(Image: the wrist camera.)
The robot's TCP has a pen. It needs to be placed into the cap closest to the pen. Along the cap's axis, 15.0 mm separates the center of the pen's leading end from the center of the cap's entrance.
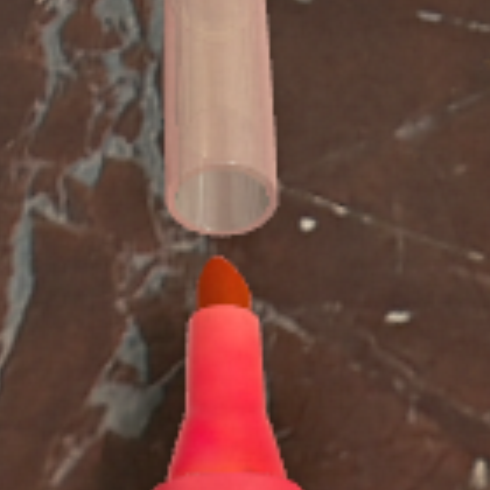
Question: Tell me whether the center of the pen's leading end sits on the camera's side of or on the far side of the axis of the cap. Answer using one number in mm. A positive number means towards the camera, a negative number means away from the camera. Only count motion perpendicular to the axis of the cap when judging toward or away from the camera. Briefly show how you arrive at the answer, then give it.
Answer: Leading end at (222, 268), cap at (222, 202)
Gap along the axis ≈ 15.0 mm
Pushed straight in, it lands at (218, 156)
Its miss has a component of 45.6 px towards the camera
Scale that way ≈ 5.62 px/mm
Offset = 45.6 / 5.62 = 8.1 mm
Answer: 8.1
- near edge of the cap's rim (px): (220, 171)
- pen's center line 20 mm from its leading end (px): (225, 436)
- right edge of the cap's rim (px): (266, 201)
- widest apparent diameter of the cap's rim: 88 px
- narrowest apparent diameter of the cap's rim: 58 px
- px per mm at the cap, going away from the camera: 5.1
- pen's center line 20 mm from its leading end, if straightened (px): (228, 439)
